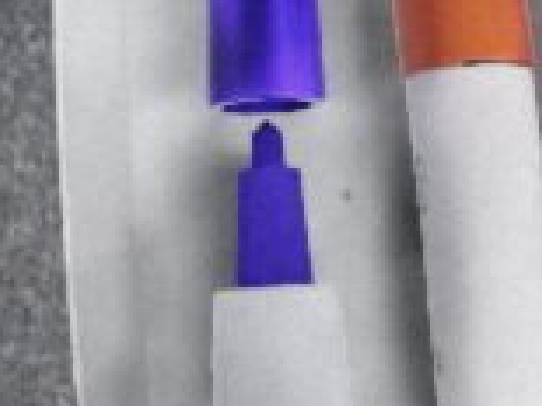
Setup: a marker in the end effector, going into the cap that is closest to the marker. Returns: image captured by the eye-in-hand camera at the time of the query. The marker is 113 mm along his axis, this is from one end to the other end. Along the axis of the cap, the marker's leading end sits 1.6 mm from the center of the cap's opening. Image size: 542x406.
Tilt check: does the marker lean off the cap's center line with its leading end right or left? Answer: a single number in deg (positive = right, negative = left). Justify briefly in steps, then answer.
Leading end at x=266, y=118
30 mm back along its center line: x=279, y=351
If it were straight, that would be at x=278, y=350
The difference has a component of 0.6 px right
At about 7.81 px/mm, that's 0.6 / 7.81 = 0.1 mm
Its back end leans asin(0.1 / 30) = 0° that way
Final answer: 0

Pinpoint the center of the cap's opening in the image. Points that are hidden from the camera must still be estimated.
x=266, y=106

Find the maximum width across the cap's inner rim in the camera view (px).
92 px

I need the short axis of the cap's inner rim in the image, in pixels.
14 px

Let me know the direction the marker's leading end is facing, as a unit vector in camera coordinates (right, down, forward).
[-0.06, -0.99, -0.10]

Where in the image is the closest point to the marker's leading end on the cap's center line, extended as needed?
x=267, y=118

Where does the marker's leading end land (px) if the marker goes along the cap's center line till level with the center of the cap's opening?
x=265, y=107
